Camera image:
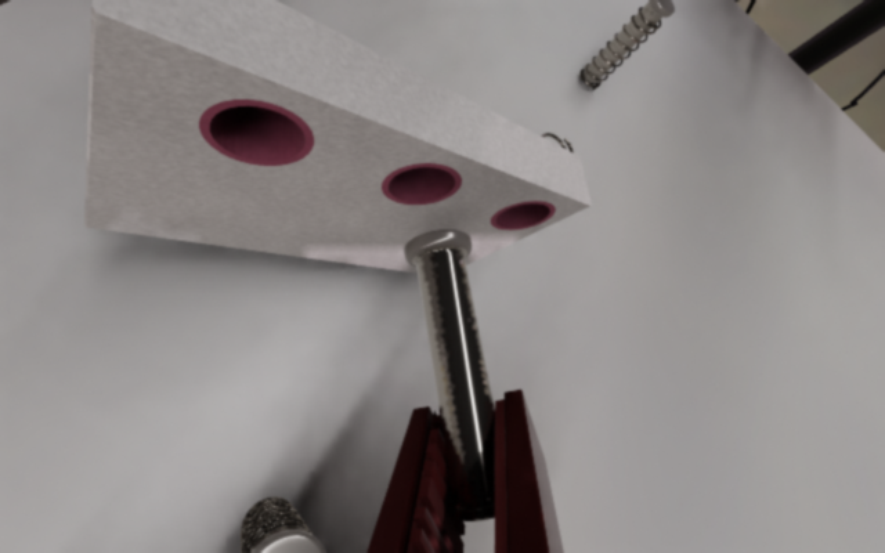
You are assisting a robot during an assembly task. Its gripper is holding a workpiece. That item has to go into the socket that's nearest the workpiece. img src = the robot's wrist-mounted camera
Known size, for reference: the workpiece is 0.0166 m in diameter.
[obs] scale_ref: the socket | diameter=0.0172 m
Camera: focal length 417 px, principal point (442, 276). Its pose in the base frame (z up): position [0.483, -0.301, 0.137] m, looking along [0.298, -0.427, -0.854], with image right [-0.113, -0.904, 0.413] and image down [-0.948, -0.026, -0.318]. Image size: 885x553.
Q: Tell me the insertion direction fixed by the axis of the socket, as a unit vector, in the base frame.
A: [1.00, 0.00, 0.00]
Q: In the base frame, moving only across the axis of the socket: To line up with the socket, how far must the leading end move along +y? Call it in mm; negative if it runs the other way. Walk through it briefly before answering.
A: Move right ≈ -2.1 mm, along [0.00, -0.90, 0.43]
Move farther from the camera ≈ 0.2 mm, along [0.00, -0.43, -0.90]
y: -2.1 × -0.9 + 0.2 × -0.43 = 1.8 mm
Final answer: +1.8
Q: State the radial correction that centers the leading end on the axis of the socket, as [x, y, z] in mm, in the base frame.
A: [0.0, 1.8, -1.1]
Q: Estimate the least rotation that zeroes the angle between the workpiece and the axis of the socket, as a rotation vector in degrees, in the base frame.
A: [0, -2, -3]
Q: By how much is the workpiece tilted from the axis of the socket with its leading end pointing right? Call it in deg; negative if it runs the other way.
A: -3
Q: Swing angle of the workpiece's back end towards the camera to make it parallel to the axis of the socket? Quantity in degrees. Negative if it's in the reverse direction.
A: -1
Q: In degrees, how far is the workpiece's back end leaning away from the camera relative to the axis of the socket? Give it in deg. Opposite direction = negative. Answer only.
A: -1
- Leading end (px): (437, 243)
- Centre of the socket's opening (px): (421, 186)
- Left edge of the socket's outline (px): (388, 189)
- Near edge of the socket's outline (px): (419, 167)
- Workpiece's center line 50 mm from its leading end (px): (476, 461)
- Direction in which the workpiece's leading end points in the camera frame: [-0.17, -0.94, 0.31]
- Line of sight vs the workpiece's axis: 67°
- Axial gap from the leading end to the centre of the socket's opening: 16.2 mm
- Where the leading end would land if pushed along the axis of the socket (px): (430, 184)
